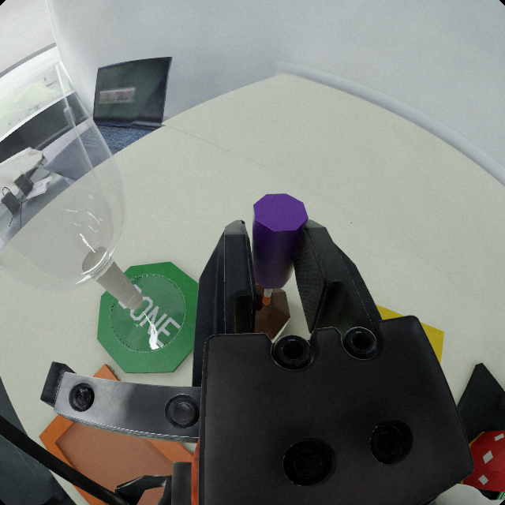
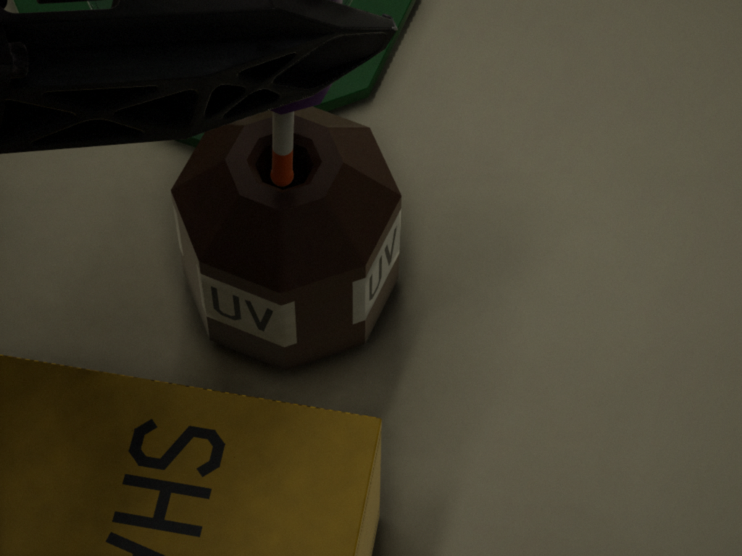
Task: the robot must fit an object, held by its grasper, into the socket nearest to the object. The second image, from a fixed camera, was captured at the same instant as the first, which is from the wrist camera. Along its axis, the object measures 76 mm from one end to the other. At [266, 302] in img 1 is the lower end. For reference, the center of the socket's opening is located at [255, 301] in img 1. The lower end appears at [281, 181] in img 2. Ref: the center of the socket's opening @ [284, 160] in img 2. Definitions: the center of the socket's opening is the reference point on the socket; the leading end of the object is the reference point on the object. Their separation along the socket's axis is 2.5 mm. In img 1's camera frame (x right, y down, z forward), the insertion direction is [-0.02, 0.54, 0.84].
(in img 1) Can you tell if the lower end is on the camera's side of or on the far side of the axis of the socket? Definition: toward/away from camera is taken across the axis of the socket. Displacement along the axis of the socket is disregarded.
camera's side
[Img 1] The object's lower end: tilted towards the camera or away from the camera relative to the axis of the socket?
towards
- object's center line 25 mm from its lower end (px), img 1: [269, 282]
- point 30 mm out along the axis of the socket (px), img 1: [257, 279]
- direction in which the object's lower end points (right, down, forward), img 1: [-0.02, 0.58, 0.81]
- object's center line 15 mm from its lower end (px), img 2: [282, 138]
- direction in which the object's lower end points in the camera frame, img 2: [-0.05, 0.51, 0.86]
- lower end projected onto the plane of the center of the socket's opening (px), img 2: [282, 188]
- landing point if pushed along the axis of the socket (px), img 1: [265, 304]
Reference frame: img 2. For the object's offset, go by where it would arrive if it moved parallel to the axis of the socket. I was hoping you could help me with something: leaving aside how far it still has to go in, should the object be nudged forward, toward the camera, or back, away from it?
back
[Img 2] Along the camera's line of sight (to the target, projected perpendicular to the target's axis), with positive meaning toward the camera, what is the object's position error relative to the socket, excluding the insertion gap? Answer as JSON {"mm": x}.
{"mm": 6.4}
